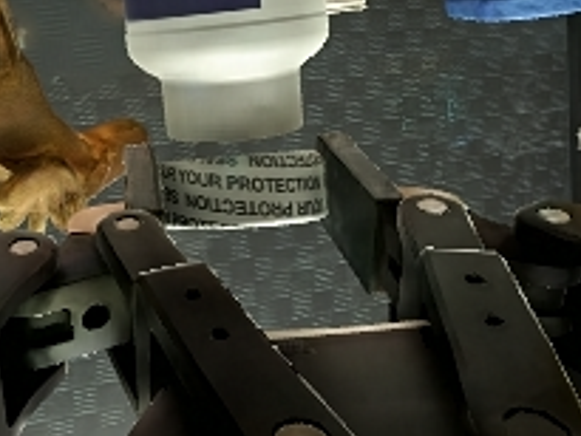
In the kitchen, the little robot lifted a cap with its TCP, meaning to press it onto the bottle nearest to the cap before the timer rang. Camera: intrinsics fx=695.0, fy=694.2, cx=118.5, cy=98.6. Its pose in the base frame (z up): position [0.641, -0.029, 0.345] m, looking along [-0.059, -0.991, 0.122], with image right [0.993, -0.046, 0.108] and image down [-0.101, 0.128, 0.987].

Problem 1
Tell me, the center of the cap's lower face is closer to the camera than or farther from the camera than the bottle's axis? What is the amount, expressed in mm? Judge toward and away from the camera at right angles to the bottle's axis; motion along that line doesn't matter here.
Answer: Can't tell exactly from this view: somewhere between 3 mm closer and 13 mm farther. A closer look or another angle would help.

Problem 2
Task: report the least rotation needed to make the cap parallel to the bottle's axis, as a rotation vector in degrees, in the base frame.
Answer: [13, 1, 0]

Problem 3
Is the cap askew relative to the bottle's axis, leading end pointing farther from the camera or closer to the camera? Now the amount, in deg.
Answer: Farther, 13.3 deg

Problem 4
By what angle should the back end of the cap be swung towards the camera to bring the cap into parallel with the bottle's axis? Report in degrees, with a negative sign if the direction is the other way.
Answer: -13.3

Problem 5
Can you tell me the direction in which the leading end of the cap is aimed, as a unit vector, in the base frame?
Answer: [0.02, -0.23, -0.97]

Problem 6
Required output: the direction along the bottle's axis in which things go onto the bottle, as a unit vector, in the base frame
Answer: [0.00, 0.00, -1.00]

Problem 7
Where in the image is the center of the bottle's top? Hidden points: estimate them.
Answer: [234, 129]

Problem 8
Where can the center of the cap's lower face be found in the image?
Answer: [236, 156]

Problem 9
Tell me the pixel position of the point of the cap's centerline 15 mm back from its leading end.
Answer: [242, 220]

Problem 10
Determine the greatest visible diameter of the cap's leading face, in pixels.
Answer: 165 px

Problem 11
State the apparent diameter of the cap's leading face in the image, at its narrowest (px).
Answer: 3 px

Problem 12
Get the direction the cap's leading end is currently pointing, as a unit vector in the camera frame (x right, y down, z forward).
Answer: [-0.08, -0.99, 0.11]

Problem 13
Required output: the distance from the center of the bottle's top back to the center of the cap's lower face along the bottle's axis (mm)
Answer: 7 mm

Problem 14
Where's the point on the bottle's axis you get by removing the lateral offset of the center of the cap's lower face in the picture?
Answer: [236, 156]

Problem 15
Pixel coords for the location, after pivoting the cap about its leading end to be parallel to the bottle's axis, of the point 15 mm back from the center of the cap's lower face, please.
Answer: [242, 217]
